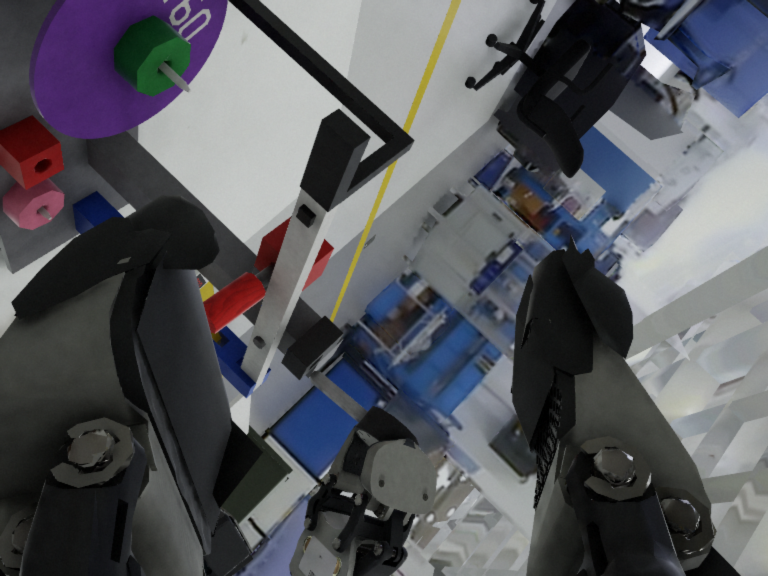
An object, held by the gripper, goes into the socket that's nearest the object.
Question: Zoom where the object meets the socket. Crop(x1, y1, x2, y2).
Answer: crop(270, 330, 370, 430)
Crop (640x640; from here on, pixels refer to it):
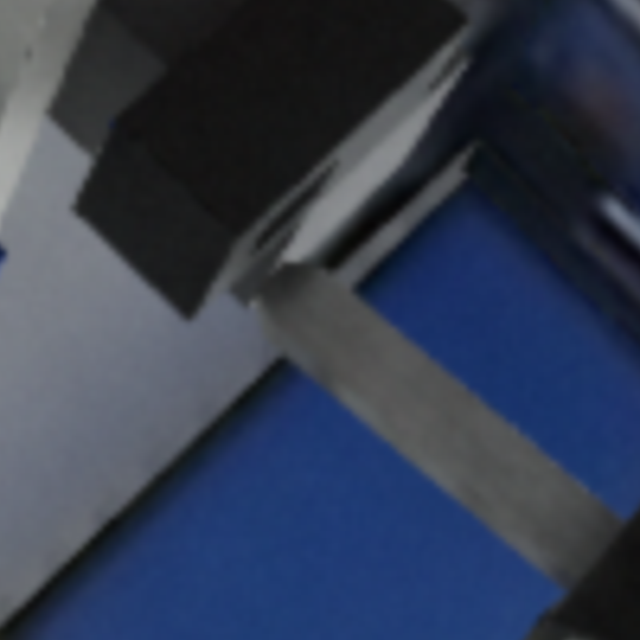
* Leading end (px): (267, 280)
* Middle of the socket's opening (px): (294, 207)
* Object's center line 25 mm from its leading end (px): (431, 419)
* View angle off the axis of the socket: 84 deg
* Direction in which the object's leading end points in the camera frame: [-0.77, -0.63, 0.08]
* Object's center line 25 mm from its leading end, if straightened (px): (421, 430)
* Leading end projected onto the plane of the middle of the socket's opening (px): (242, 256)
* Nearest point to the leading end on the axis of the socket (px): (319, 231)

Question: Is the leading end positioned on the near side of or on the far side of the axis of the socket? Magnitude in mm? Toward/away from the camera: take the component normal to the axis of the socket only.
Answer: Can't tell exactly from this view: somewhere between 17.0 mm to the near side and 13.0 mm to the far side. A closer look or another angle would help.

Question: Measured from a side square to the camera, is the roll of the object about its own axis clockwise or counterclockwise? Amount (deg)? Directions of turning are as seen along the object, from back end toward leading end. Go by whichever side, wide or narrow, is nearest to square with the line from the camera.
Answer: Hard to tell from this view: somewhere between 44 deg clockwise and 5 deg clockwise. A closer look or another angle would help.

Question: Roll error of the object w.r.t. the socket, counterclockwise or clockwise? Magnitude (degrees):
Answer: Can't tell exactly from this view: probably between 12 deg clockwise and 27 deg counterclockwise. A closer look or another angle would help.

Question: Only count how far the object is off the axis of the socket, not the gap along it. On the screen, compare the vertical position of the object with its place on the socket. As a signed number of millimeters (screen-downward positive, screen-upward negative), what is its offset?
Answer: +8.3 mm

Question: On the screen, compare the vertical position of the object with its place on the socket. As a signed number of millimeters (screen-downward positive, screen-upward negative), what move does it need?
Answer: -8.3 mm

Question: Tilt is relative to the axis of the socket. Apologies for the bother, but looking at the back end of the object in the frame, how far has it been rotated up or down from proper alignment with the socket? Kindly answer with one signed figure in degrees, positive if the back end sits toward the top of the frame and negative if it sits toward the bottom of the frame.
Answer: +4°

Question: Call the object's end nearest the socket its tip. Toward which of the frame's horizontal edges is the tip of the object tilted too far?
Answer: Toward the bottom edge
